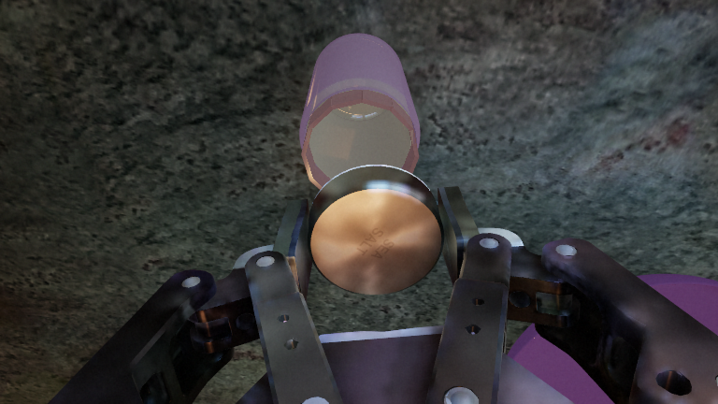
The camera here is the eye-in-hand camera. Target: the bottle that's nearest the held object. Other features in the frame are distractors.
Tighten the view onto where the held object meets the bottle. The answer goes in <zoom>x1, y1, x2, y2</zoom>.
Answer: <zoom>180, 0, 570, 390</zoom>
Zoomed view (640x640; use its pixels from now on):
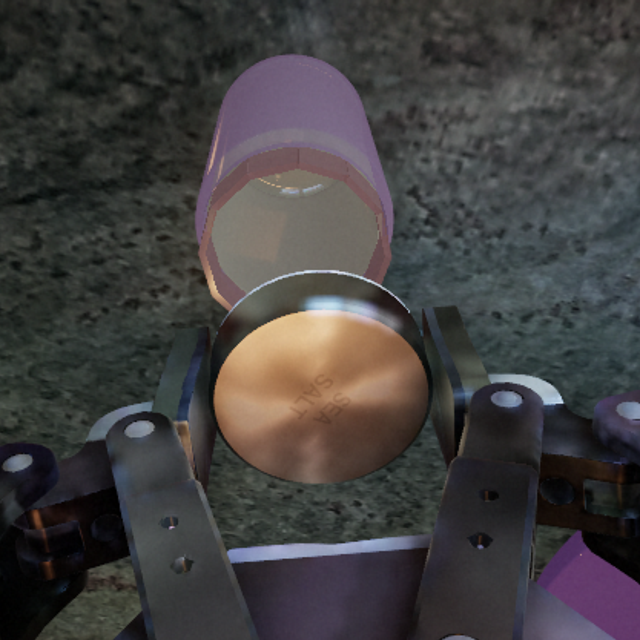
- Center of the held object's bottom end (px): (317, 363)
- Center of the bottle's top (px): (295, 254)
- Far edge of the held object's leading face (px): (321, 445)
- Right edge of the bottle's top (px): (391, 250)
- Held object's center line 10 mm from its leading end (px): (320, 390)
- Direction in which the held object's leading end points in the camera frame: [-0.03, -0.52, 0.85]
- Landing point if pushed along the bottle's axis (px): (317, 354)
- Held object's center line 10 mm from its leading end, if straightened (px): (319, 389)
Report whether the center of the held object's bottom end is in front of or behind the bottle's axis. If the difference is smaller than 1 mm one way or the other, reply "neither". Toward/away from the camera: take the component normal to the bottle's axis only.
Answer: Behind
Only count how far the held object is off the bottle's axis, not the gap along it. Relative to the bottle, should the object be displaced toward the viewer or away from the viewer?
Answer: Toward the viewer
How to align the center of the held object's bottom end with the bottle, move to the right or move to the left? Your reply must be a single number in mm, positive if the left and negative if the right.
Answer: 3.5
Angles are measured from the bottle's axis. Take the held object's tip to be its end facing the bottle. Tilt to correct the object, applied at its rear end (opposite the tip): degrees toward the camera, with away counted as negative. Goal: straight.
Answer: 2°
